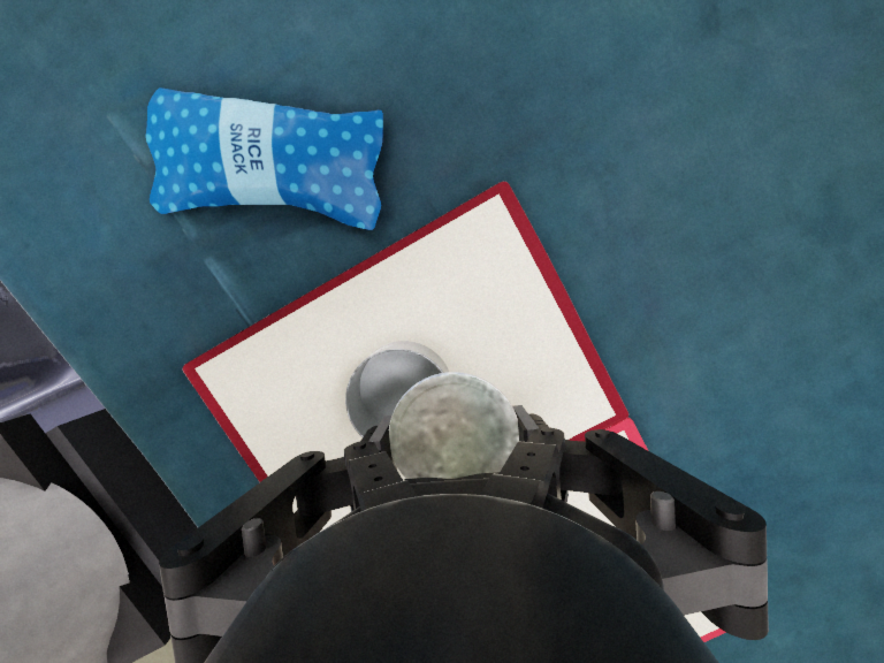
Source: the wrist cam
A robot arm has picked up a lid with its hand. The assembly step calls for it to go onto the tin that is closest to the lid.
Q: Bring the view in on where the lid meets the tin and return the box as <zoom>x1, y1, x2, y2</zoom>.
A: <zoom>230, 200, 650, 620</zoom>
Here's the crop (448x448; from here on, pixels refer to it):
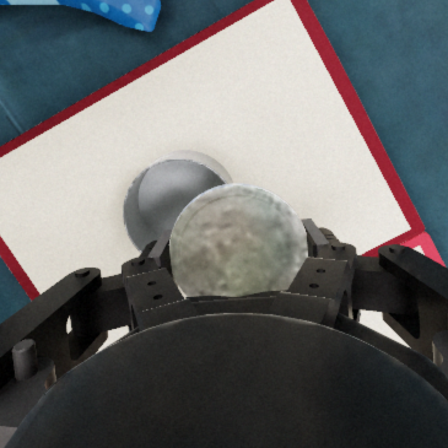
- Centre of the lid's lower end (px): [238, 250]
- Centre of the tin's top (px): [180, 215]
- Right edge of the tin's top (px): [237, 224]
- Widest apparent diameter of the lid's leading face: 138 px
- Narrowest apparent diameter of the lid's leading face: 132 px
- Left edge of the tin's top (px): [122, 205]
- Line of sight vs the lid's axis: 23 degrees
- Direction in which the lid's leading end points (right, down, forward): [0.02, -0.11, 0.99]
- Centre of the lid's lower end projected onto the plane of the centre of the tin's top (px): [237, 226]
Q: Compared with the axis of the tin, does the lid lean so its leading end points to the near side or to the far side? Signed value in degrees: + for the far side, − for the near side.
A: 2
